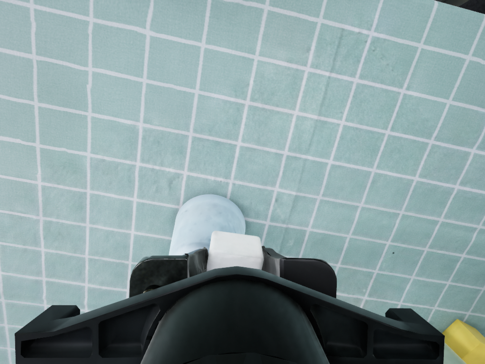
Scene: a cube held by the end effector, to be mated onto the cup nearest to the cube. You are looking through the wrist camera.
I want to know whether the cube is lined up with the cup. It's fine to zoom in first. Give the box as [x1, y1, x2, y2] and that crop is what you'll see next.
[140, 110, 360, 330]
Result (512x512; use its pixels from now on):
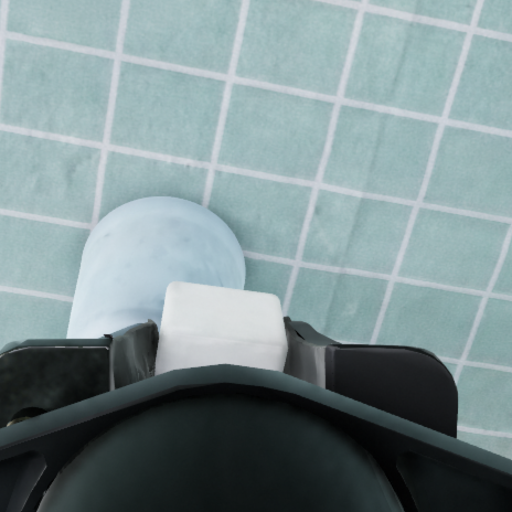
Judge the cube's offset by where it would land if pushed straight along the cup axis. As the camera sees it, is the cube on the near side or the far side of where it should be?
the near side
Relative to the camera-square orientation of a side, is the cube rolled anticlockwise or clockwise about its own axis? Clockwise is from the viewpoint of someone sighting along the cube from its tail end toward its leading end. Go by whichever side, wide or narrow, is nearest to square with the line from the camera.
Clockwise
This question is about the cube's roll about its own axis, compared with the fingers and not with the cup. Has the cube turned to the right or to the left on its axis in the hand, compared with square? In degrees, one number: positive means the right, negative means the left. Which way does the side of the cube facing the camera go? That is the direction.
8
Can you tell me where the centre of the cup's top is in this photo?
(143, 389)
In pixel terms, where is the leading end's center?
(216, 333)
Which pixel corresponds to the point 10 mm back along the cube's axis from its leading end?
(215, 353)
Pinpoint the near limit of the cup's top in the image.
(148, 320)
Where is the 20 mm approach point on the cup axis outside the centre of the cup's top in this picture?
(135, 431)
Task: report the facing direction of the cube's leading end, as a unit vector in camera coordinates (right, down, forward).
[-0.03, -0.33, 0.94]
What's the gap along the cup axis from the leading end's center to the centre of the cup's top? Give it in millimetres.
14.8 mm
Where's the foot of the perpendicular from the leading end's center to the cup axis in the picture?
(137, 419)
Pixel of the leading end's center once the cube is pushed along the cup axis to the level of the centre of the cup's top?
(216, 307)
